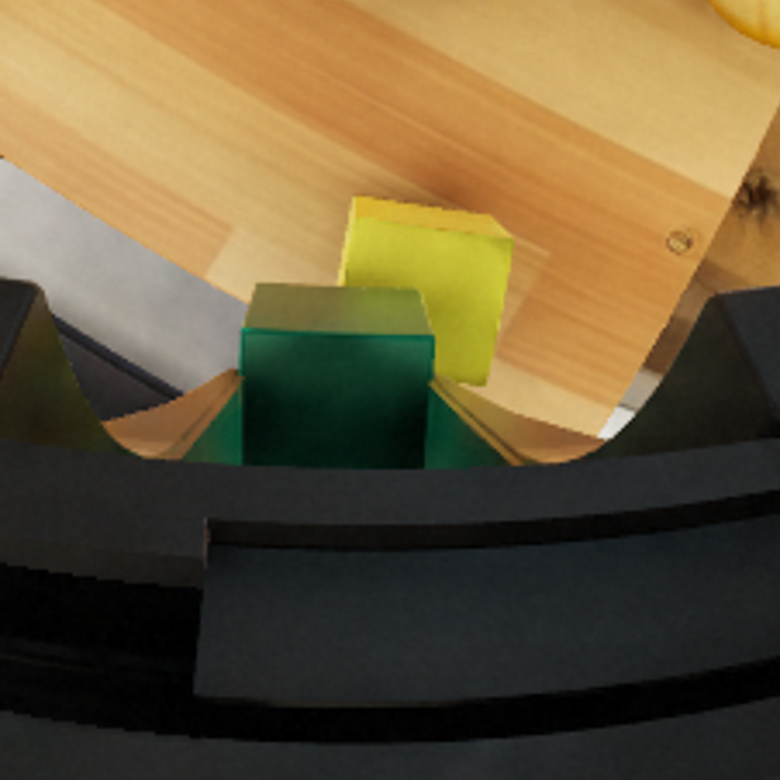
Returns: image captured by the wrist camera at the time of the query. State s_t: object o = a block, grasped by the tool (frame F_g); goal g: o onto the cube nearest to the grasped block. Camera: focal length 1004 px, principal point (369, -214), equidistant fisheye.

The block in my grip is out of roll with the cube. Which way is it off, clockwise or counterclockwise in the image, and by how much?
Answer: Counterclockwise, by 7°.

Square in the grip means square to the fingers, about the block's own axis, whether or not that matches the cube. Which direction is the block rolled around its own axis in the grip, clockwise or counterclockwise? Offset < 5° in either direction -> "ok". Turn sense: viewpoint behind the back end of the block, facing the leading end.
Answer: ok

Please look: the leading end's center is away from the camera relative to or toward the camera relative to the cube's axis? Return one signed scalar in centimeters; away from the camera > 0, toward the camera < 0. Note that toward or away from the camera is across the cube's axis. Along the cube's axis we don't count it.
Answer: 0.77

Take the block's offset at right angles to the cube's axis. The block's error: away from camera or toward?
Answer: Away from the camera.
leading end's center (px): (334, 359)
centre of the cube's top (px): (422, 305)
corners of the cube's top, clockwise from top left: (354, 215), (517, 238), (487, 389), (326, 367)
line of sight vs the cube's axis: 16°
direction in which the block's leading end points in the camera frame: [-0.03, 0.23, 0.97]
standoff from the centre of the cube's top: 0.40 cm
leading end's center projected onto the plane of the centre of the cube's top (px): (334, 353)
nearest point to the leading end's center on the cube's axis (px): (423, 310)
